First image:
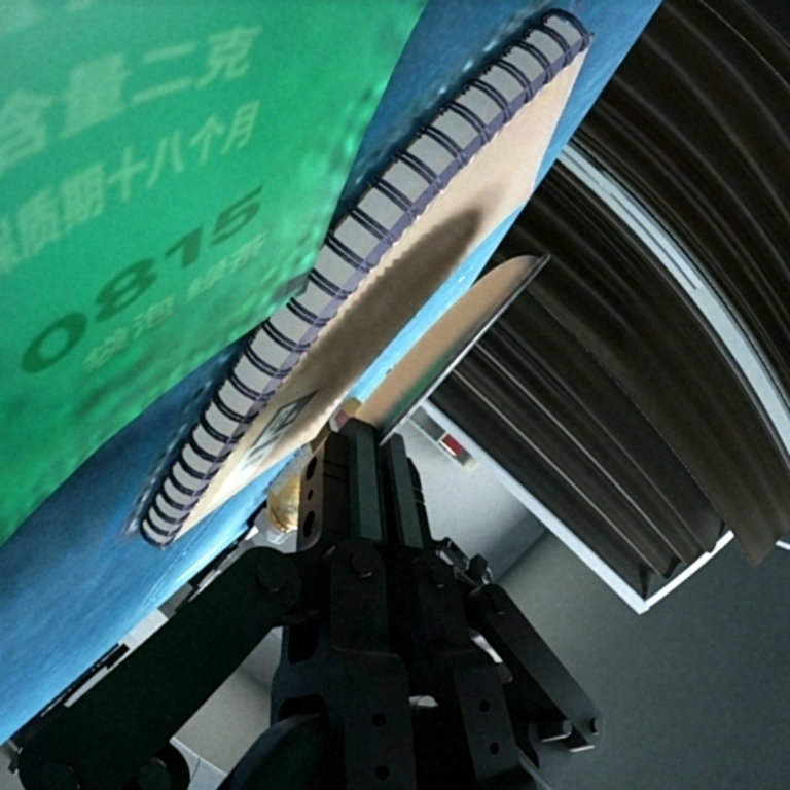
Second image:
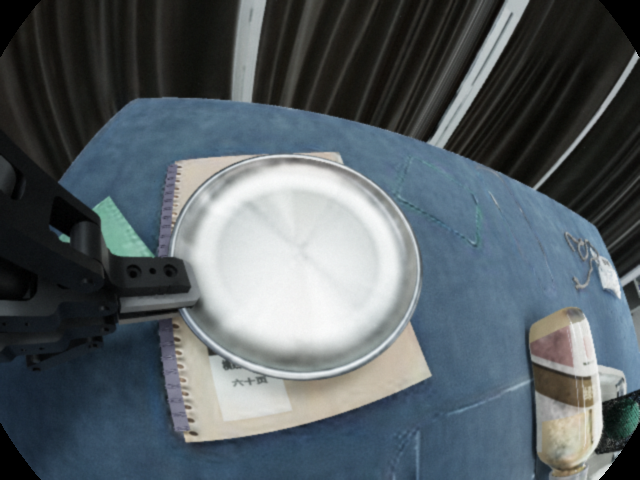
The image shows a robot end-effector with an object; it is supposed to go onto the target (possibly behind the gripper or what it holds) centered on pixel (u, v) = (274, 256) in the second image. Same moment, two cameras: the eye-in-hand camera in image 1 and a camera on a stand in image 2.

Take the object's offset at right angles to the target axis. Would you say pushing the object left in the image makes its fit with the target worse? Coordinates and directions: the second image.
No

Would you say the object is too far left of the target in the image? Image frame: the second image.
No

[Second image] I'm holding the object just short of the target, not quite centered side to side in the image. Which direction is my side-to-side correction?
Leftward.

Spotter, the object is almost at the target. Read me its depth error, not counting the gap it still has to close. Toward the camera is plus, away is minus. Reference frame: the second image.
+4 mm

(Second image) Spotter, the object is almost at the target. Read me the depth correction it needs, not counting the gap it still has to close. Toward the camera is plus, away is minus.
-4 mm

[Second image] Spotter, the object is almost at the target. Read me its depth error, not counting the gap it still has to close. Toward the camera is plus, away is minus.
+4 mm

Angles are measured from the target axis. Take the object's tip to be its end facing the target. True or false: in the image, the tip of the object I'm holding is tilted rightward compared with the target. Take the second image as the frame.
True
